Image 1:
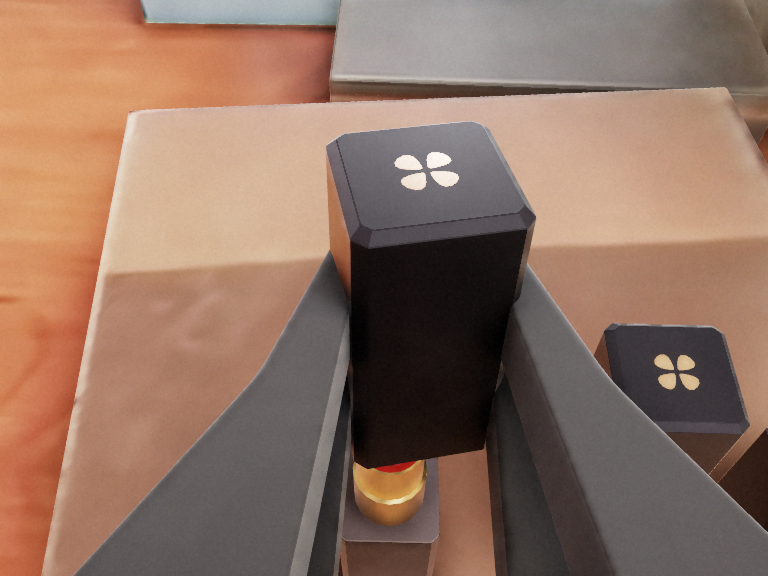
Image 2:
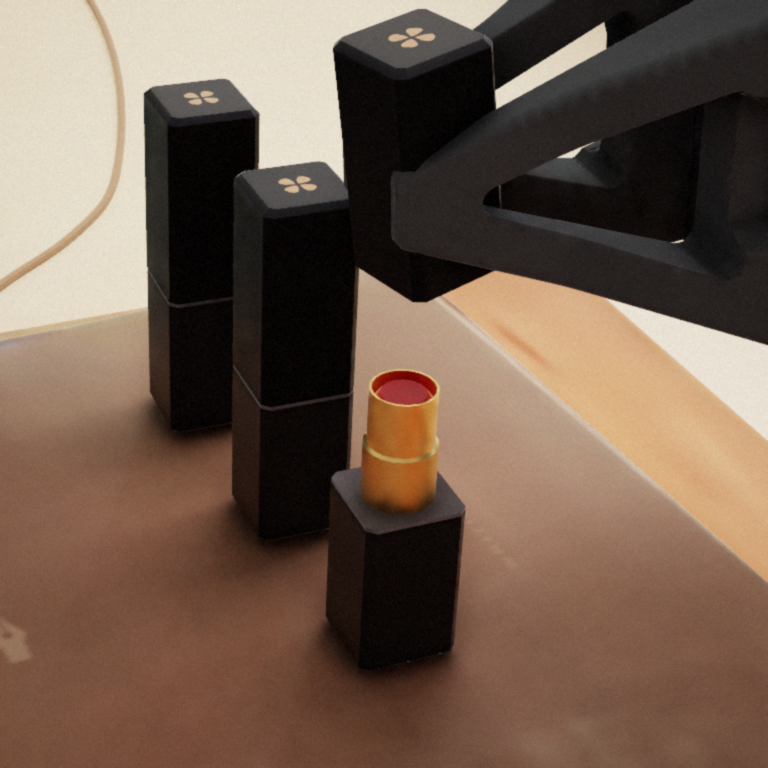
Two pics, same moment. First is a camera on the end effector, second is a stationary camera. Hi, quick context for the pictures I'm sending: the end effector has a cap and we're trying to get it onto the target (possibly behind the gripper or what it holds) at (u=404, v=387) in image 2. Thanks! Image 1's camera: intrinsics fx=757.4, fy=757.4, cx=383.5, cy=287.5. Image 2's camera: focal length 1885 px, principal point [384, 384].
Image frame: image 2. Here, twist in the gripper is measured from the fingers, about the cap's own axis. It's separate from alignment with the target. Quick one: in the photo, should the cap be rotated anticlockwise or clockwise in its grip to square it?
It should be rotated clockwise in its grip.

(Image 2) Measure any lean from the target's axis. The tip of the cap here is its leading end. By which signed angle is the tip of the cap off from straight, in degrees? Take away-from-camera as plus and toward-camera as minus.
+3°

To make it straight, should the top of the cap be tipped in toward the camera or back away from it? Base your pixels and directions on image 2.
It should be tipped 3 degrees back away from the camera.

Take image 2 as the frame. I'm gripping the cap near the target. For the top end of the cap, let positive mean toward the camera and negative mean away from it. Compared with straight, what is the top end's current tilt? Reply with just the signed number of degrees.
3

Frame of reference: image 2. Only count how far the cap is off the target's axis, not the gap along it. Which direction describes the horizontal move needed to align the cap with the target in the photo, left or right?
Left

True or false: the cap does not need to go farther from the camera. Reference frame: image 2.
True

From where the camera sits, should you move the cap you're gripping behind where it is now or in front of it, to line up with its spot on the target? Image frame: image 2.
In front

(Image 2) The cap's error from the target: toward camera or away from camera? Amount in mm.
Away from camera, 5 mm.

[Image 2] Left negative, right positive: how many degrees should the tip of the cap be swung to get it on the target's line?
-7°

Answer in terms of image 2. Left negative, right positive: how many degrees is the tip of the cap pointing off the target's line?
7°

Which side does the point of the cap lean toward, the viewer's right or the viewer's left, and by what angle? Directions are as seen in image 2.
The viewer's right, 7°
